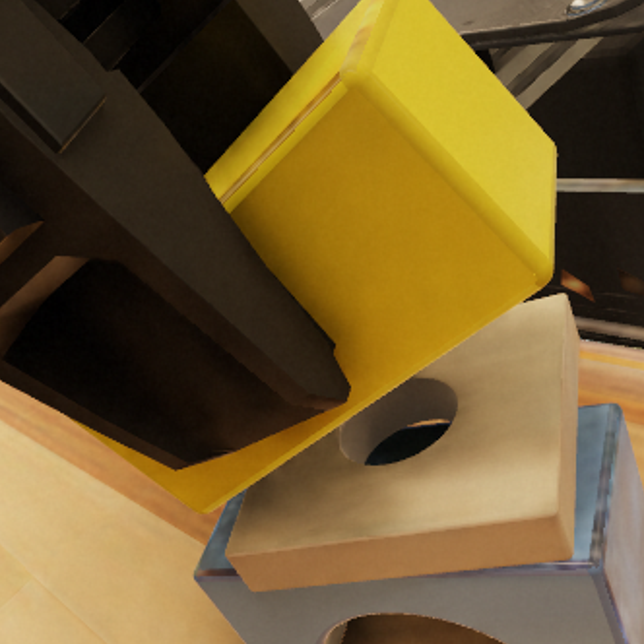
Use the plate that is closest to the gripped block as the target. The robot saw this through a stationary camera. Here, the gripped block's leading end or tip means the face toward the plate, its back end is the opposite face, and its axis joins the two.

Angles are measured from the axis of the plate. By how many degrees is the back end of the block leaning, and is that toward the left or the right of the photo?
21°, toward the left.
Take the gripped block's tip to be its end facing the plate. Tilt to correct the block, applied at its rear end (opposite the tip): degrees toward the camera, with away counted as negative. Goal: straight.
10°
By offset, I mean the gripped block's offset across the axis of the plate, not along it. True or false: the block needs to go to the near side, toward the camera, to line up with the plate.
False
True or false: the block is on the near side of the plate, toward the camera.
True
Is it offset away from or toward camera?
Toward
